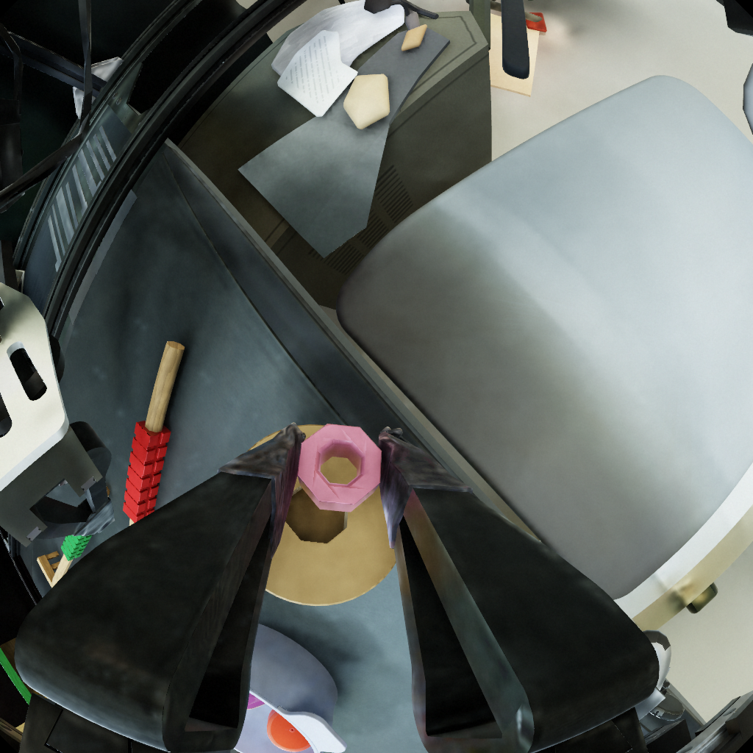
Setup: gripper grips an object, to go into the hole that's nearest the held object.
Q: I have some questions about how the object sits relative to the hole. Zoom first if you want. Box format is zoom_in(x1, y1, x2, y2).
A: zoom_in(220, 430, 390, 600)
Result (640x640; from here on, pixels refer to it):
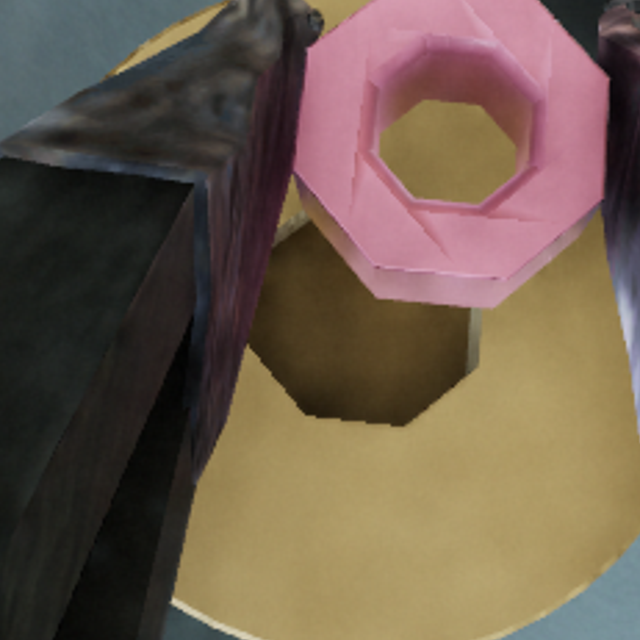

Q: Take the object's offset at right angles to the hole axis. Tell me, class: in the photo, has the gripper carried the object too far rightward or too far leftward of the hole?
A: It has carried it too far rightward.

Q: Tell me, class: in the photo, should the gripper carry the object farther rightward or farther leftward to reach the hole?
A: It should carry it farther leftward.

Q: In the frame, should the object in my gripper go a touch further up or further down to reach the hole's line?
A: down

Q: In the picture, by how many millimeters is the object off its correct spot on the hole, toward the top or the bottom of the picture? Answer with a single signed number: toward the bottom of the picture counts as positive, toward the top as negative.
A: -6.7 mm

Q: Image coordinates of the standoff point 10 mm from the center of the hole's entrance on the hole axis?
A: (375, 288)

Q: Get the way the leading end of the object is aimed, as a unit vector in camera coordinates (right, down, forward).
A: [-0.14, 0.49, 0.86]

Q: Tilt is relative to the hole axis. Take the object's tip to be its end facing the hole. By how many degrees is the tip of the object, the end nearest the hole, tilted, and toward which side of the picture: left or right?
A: 5° to the right

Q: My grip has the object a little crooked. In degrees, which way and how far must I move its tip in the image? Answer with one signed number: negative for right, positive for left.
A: 5°

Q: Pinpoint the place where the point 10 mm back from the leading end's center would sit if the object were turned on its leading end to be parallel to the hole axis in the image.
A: (465, 133)

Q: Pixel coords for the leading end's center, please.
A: (445, 170)

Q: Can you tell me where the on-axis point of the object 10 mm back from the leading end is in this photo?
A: (451, 135)

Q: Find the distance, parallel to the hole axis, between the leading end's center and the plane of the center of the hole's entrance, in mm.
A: Unclear from nearly end-on: probably 19 to 32 mm. A side view would settle it.

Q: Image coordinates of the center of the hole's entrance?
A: (365, 306)

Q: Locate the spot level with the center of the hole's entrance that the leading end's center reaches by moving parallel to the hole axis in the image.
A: (410, 237)

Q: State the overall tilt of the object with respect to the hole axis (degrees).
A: 5
